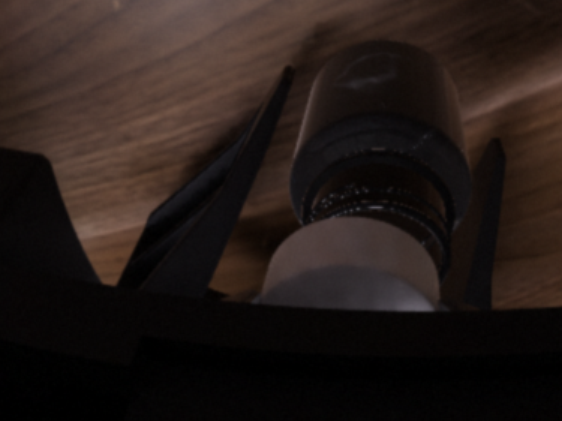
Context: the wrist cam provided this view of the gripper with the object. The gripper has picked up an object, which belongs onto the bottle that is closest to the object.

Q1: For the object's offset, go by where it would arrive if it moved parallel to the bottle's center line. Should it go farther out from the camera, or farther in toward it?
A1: Farther in toward the camera, 3.9 mm.
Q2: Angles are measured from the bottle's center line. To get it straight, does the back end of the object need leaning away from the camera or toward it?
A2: Away from the camera
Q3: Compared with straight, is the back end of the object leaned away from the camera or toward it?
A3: Toward the camera
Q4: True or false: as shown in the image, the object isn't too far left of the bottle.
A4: False
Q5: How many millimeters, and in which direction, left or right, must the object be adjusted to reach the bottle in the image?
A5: 4.7 mm, right
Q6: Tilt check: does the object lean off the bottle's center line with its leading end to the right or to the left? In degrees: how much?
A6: 0 deg
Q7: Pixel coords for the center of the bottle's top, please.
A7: (375, 263)
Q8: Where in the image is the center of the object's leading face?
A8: (352, 286)
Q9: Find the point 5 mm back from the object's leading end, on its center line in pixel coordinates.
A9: (351, 299)
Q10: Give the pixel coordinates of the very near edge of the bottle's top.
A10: (380, 204)
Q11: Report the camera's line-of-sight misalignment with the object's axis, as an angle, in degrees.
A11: 36 deg
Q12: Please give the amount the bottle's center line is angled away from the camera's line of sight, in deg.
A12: 40 deg
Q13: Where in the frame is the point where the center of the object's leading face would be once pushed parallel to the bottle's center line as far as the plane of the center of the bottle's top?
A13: (353, 274)
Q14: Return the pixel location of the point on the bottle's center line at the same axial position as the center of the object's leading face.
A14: (375, 274)
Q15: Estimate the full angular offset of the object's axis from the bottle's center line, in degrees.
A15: 6 deg
